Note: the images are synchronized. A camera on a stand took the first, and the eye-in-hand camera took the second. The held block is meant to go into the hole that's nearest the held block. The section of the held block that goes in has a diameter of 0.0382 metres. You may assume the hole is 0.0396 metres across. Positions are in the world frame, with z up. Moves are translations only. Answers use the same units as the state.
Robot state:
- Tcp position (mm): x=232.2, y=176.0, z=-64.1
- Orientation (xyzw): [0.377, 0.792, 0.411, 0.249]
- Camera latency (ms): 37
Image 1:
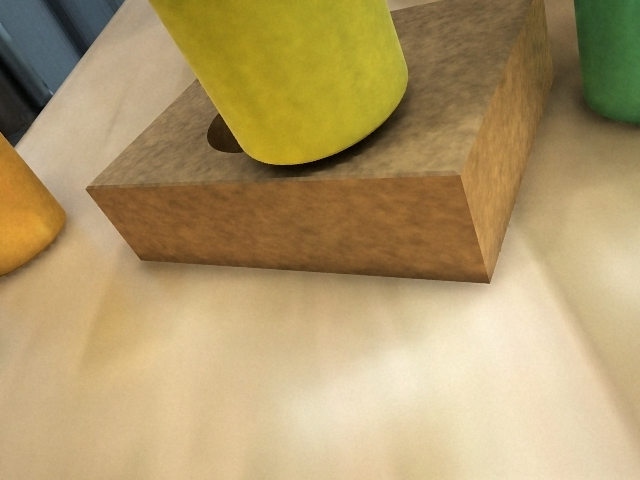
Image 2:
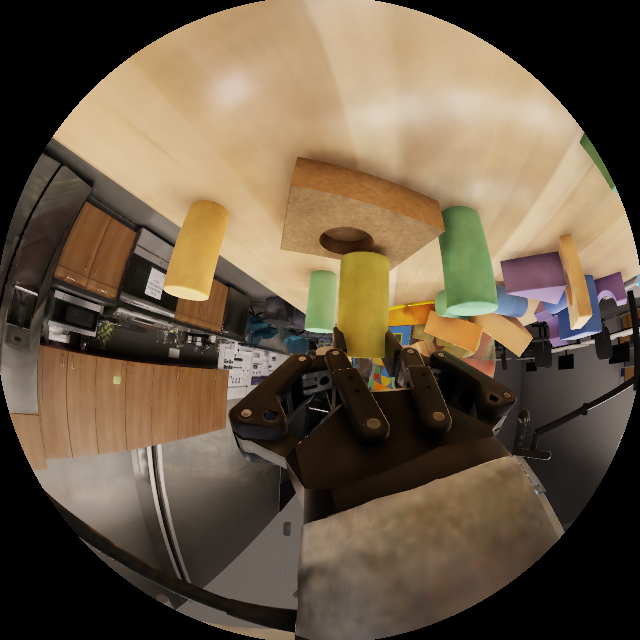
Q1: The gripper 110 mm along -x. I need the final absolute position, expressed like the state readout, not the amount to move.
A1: x=122.2, y=176.0, z=-64.1
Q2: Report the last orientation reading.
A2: [0.377, 0.792, 0.411, 0.249]
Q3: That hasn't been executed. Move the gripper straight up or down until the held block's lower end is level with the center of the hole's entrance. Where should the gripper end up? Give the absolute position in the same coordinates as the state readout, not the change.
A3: x=232.2, y=176.0, z=-69.0
